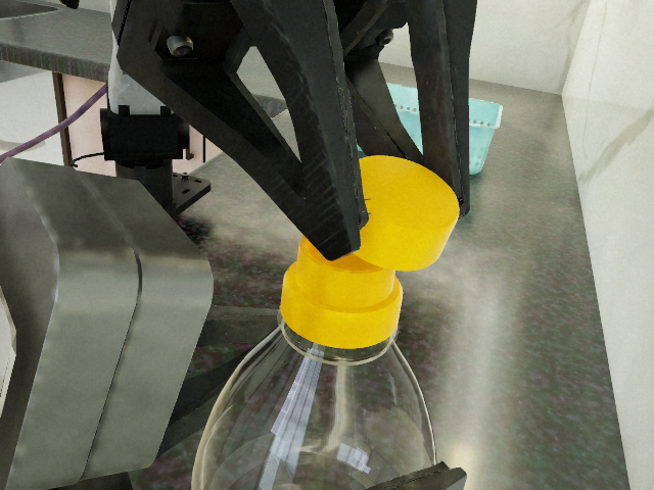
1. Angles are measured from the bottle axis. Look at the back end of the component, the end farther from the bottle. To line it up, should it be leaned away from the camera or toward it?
Away
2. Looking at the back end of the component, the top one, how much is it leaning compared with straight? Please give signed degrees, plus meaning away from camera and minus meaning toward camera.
-11°
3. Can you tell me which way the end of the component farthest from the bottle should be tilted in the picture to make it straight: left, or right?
Left
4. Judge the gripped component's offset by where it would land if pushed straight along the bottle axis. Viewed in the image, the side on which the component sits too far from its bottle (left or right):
Right
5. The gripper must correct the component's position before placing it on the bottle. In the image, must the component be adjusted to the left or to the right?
To the left
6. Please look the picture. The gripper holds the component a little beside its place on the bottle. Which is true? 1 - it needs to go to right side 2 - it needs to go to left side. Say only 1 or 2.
2
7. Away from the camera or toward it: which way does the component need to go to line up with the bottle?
toward
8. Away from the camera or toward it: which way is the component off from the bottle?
away
